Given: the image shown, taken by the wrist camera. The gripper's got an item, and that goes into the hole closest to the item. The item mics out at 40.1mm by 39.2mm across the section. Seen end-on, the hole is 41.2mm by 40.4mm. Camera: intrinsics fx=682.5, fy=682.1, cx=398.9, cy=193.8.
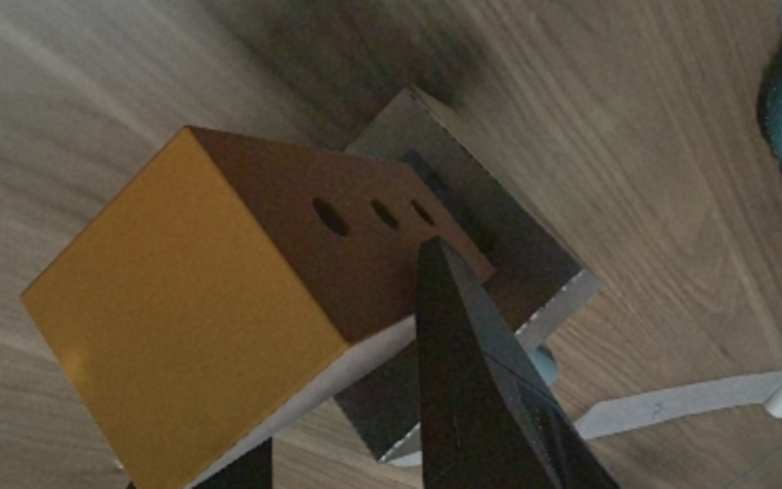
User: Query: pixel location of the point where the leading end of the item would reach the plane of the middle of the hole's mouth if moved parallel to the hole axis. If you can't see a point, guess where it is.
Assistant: (408, 263)
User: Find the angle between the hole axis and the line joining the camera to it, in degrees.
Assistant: 24.3 deg
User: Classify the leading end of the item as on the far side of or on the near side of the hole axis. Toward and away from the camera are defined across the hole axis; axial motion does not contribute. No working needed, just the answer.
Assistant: near side
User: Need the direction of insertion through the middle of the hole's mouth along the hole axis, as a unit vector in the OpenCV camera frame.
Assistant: [0.39, 0.22, 0.90]
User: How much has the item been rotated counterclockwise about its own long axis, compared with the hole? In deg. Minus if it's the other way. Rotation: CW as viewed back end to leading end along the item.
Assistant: -5.1
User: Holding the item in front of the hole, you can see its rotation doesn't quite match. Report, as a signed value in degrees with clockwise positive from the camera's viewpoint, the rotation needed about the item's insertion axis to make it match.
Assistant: -5.1 degrees
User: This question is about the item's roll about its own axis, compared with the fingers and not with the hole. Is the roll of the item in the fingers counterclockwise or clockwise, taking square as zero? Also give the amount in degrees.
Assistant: counterclockwise, 15.0 deg
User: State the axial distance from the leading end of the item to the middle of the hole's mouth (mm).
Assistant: 7 mm
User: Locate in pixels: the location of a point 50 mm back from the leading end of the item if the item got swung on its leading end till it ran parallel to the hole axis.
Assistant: (311, 231)
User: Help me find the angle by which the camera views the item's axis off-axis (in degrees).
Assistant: 19.1 deg
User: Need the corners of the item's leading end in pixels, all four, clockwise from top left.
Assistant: (311, 251), (408, 163), (497, 271), (391, 358)
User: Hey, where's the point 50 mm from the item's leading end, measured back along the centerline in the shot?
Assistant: (326, 279)
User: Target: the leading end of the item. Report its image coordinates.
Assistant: (399, 261)
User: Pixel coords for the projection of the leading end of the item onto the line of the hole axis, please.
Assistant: (396, 236)
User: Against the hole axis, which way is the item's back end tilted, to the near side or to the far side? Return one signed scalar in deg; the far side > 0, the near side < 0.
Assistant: -8.3
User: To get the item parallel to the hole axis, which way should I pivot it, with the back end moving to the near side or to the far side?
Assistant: far side
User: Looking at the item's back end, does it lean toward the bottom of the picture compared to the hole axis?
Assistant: yes
